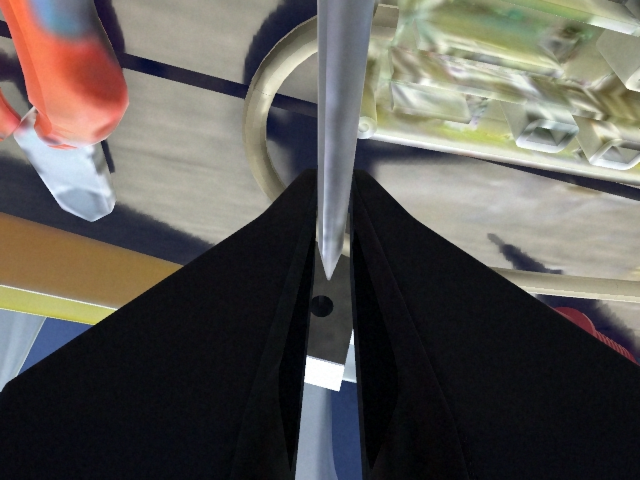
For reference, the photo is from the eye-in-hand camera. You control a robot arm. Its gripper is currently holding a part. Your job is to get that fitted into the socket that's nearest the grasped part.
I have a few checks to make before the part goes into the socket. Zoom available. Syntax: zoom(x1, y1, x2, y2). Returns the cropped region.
zoom(230, 180, 380, 330)
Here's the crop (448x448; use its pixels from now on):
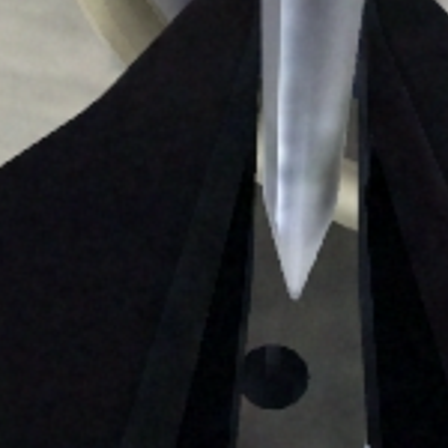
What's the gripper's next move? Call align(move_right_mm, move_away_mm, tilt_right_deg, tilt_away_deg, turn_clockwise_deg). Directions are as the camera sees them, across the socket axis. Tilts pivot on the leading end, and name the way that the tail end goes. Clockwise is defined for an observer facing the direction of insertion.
align(-1.9, -2.8, 0, 1, 0)
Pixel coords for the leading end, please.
[294, 295]
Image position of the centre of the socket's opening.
[273, 376]
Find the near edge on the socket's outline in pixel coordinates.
[270, 410]
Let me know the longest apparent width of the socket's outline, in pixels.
73
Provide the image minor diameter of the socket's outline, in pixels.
65
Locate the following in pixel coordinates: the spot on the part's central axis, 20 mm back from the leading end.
[300, 196]
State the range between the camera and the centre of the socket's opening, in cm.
14.2 cm
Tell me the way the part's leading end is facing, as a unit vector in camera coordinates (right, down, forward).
[-0.01, 0.57, 0.82]
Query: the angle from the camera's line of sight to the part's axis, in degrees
29
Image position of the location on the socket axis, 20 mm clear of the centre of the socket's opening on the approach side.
[277, 292]
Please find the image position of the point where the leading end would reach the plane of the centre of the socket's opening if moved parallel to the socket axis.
[290, 356]
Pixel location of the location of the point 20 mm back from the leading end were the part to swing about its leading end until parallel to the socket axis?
[302, 192]
